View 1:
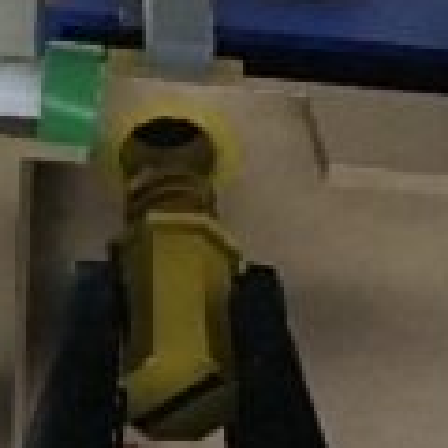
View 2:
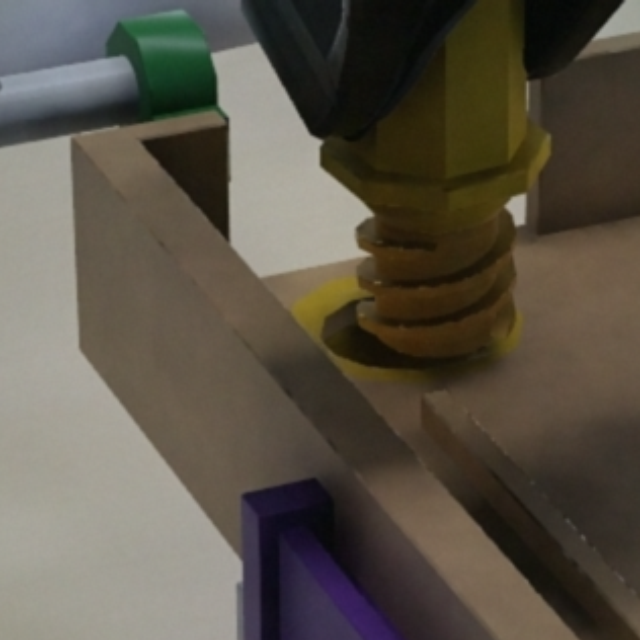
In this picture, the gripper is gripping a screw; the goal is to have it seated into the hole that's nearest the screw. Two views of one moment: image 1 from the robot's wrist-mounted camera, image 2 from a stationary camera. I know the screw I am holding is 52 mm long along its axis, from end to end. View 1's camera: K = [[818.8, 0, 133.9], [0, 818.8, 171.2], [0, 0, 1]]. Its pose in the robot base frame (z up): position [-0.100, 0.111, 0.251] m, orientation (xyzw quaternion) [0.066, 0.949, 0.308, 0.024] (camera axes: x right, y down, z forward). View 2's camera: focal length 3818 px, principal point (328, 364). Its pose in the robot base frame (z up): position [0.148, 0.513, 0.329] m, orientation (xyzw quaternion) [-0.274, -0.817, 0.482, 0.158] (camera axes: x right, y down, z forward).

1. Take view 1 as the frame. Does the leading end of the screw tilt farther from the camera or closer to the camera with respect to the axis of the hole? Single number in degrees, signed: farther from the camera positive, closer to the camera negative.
1
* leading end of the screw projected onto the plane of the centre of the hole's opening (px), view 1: (169, 186)
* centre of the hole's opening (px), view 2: (404, 324)
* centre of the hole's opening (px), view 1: (167, 161)
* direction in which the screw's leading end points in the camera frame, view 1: [0.01, -0.58, 0.81]

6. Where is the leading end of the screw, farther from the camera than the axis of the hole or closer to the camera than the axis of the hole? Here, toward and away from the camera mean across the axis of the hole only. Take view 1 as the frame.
farther

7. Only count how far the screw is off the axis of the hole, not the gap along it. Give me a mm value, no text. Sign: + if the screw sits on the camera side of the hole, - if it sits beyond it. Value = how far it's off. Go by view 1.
-6
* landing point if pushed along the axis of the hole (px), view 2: (435, 346)
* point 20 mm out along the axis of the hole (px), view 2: (405, 170)
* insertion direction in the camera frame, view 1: [0.01, -0.59, 0.81]
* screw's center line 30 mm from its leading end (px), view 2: (435, 91)
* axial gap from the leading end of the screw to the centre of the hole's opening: 2 mm
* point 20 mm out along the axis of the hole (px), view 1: (170, 225)

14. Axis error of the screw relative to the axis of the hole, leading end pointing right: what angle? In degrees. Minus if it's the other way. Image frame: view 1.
0
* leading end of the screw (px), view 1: (169, 193)
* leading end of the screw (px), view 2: (436, 329)
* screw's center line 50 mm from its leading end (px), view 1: (177, 390)
